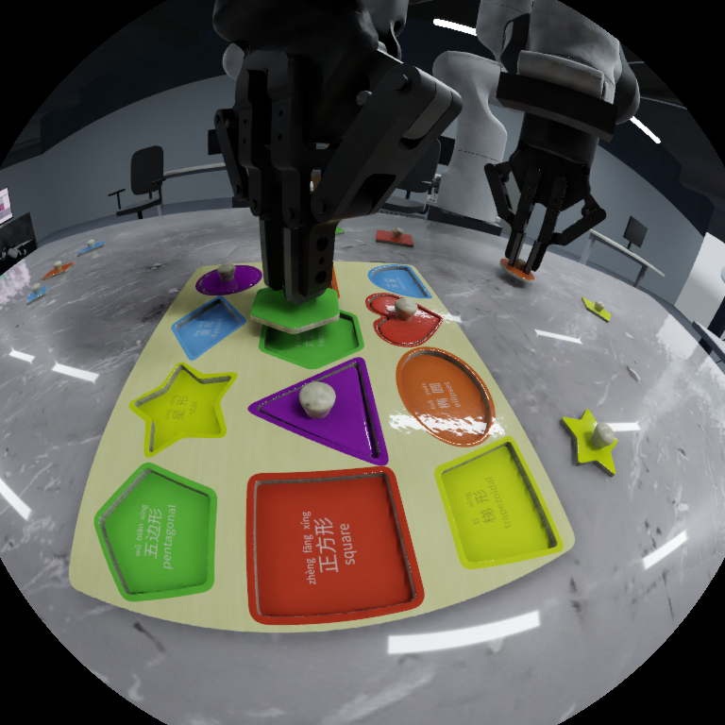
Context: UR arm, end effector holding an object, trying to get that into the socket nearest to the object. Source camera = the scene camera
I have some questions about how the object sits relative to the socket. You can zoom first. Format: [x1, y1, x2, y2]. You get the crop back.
[220, 220, 420, 420]
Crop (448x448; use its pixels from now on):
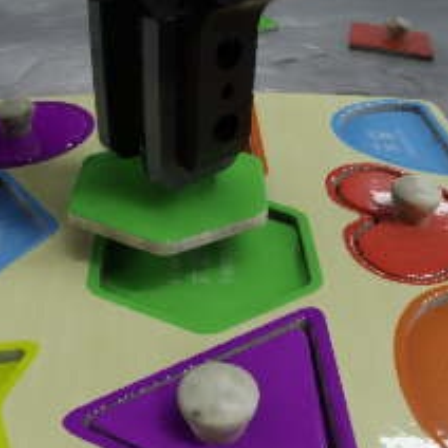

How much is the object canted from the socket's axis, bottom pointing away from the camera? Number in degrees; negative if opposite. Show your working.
Bottom at (170, 193)
10 mm back along its center line: (170, 155)
If it were straight, that would be at (169, 155)
The difference has a component of 0.2 px farther from the camera
At about 2.05 px/mm, that's 0.2 / 2.05 = 0.1 mm
Its top leans asin(0.1 / 10) = 1° that way, so its bottom points closer to the camera
Final answer: -1

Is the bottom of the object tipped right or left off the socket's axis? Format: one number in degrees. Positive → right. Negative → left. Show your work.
Bottom at (170, 193)
10 mm back along its center line: (170, 155)
If it were straight, that would be at (169, 155)
The difference has a component of 0.6 px right
At about 4.42 px/mm, that's 0.6 / 4.42 = 0.1 mm
Its top leans asin(0.1 / 10) = 1° that way, so its bottom points left
Final answer: -1

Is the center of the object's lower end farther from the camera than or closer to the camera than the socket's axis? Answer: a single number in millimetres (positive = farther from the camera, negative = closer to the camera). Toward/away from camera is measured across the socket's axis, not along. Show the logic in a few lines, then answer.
Bottom at (170, 193), socket at (203, 247)
Gap along the axis ≈ 8.8 mm
Pushed straight in, it lands at (171, 224)
Its miss has a component of 23.7 px farther from the camera
Scale that way ≈ 2.42 px/mm
Offset = 23.7 / 2.42 = 9.8 mm
Final answer: 9.8

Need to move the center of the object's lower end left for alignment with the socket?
No

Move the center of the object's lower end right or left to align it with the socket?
Right

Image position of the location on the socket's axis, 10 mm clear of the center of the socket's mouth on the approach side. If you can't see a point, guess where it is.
(203, 210)
